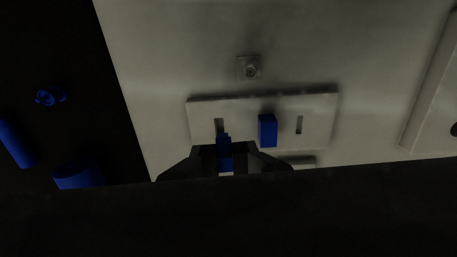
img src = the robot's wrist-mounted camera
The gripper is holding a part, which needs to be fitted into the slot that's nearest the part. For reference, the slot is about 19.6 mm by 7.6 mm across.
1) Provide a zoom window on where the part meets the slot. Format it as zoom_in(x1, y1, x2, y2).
zoom_in(190, 90, 290, 190)
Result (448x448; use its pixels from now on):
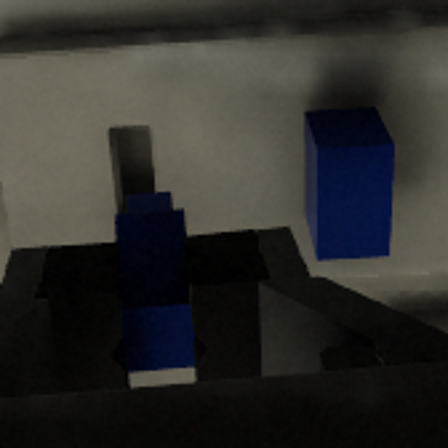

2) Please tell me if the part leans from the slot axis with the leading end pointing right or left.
left

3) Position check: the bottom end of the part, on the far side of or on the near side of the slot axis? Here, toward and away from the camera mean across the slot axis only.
near side

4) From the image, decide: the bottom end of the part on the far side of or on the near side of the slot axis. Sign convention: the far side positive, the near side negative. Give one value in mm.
-0.8

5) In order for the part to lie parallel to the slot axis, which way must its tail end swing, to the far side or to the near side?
far side

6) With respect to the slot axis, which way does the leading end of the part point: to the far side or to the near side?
far side

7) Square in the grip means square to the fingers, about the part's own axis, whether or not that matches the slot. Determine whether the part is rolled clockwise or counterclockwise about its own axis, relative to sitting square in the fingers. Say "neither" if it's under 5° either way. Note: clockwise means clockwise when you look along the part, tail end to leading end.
neither
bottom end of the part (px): (154, 246)
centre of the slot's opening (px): (133, 175)
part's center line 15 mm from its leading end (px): (156, 297)
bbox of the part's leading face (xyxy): [127, 191, 180, 299]
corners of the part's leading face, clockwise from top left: (127, 195), (171, 191), (180, 295), (138, 299)
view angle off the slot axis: 27°
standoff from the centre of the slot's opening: 25.3 mm
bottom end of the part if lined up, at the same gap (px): (125, 248)
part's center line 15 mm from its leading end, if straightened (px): (150, 303)
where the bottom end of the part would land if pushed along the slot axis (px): (158, 173)
